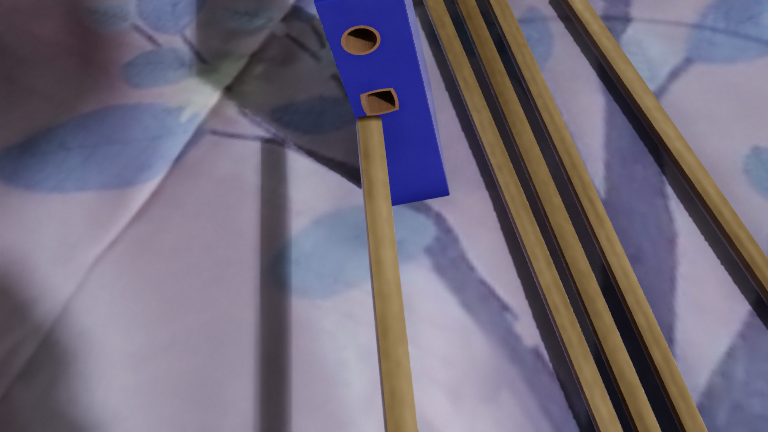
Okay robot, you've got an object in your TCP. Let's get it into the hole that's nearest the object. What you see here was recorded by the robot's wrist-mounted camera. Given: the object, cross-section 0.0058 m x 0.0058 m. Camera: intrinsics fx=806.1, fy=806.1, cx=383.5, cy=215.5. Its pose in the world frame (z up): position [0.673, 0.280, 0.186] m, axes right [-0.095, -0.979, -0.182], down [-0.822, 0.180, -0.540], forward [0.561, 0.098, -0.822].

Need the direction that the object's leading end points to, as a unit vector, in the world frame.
[1.00, 0.00, -0.03]

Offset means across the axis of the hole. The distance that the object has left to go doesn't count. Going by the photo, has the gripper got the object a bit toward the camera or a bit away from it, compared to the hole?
A bit toward the camera, 3.6 mm.

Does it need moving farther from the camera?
Yes.

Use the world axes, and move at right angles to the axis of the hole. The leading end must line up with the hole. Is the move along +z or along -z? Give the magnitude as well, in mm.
4.0 mm -z

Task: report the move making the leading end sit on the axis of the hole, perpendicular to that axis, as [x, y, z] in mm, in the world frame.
[0.0, -2.6, -4.0]

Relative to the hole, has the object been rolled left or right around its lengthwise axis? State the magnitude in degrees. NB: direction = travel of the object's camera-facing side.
13.4° right

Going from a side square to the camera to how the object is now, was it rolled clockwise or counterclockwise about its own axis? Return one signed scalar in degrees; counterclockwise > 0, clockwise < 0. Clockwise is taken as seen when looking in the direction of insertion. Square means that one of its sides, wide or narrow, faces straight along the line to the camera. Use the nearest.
-5.0

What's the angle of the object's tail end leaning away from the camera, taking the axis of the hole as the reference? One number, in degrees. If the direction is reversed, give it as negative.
-1.5

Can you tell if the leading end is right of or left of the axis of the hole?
Left
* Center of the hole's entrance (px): (379, 102)
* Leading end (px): (368, 122)
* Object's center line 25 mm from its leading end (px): (378, 210)
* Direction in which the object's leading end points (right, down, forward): [-0.09, -0.81, 0.58]
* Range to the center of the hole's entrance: 19.3 cm
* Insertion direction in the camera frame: [-0.09, -0.82, 0.56]
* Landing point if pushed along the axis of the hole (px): (365, 93)
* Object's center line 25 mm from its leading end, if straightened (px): (378, 212)
